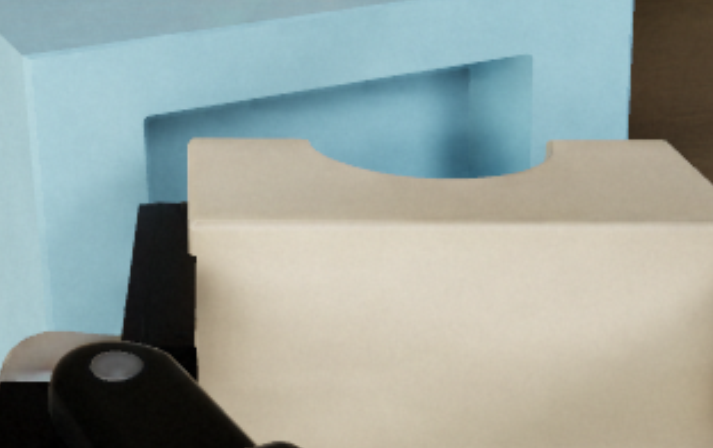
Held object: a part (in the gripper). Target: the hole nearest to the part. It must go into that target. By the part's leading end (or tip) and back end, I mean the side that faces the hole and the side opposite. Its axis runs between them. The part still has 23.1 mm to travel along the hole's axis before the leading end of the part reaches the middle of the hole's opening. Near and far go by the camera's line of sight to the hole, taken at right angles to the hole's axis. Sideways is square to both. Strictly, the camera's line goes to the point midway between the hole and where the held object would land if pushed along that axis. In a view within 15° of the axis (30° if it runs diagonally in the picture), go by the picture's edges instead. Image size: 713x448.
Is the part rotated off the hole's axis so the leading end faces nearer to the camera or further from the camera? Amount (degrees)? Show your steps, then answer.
Leading end at [421, 244]
20 mm back along its center line: [450, 311]
If it were straight, that would be at [508, 304]
The difference has a component of 36.5 px nearer to the camera
At about 6.75 px/mm, that's 36.5 / 6.75 = 5.4 mm
Its back end leans asin(5.4 / 20) = 16° that way, so its leading end points further from the camera
So: Further, 16°
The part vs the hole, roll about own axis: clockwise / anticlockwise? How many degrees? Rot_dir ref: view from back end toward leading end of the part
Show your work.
Across its leading end, its midline runs from [187, 243] to [655, 245]
Matched to the hole, that would run from [187, 255] to [656, 232]
So it's rolled about 3° clockwise
So: Clockwise, 3°
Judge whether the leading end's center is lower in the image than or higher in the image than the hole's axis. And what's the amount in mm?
Lower, 1.3 mm
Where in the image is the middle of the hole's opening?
[349, 182]
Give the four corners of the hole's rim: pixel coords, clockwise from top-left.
[142, 116], [533, 53], [529, 238], [155, 319]
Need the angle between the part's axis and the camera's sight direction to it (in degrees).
25°
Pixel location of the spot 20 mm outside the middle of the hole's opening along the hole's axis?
[419, 229]
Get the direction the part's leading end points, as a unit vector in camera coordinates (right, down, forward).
[0.00, -0.28, 0.96]
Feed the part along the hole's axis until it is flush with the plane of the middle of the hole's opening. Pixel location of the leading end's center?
[341, 187]
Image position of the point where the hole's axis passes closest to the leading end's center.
[431, 238]
